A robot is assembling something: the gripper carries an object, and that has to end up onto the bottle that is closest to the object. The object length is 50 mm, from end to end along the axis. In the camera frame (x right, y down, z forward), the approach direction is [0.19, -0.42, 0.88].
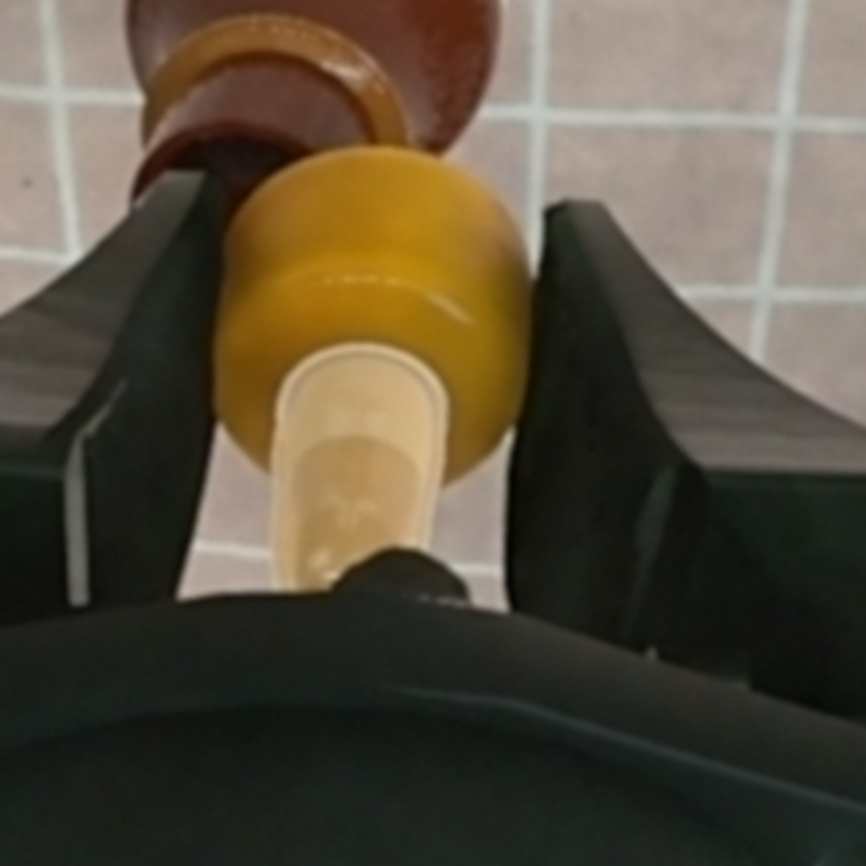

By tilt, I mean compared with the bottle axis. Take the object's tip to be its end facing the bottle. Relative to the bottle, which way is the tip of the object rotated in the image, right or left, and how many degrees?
Left, 5 degrees
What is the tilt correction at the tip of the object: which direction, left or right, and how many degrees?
Right, 5°
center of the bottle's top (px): (240, 223)
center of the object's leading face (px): (375, 280)
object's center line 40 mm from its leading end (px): (358, 545)
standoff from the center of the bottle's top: 5.4 mm
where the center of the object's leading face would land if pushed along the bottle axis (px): (382, 252)
